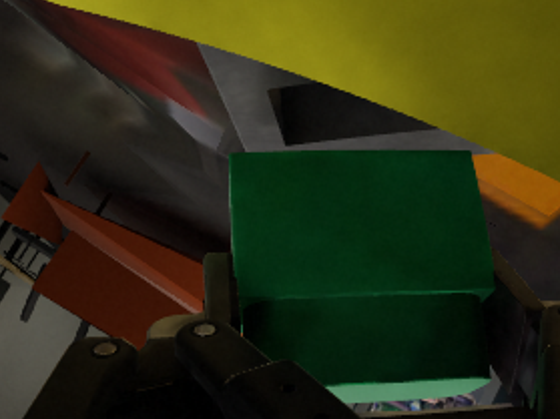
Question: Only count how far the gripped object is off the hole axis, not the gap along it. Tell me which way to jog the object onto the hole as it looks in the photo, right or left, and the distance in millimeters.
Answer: Right, 13.7 millimeters
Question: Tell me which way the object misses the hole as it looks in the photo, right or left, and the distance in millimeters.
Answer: Left, 13.7 millimeters
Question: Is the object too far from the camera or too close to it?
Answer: Too close to the camera, by 8.8 mm.
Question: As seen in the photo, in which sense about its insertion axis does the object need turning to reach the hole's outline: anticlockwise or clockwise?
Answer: anticlockwise
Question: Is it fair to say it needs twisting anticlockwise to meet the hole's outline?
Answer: Yes
